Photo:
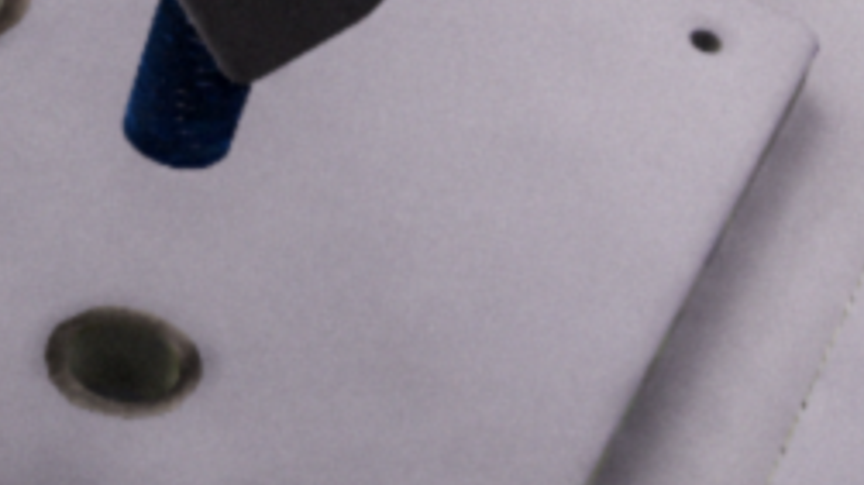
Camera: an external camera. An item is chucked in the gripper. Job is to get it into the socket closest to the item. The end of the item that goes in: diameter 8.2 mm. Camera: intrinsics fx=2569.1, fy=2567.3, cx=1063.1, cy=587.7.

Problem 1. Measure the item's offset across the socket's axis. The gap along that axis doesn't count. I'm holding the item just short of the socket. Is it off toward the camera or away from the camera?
It's off toward the camera.

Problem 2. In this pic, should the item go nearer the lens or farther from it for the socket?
Farther

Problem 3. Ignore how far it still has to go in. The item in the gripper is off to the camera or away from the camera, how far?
To the camera, 1.6 mm.

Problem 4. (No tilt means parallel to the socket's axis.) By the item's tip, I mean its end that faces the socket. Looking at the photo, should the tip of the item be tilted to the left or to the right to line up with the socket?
To the right.

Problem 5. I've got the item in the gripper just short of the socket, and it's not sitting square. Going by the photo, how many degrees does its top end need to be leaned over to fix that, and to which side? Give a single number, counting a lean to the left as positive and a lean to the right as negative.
5°

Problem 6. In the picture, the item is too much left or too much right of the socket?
Too much right

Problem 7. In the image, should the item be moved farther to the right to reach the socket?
No
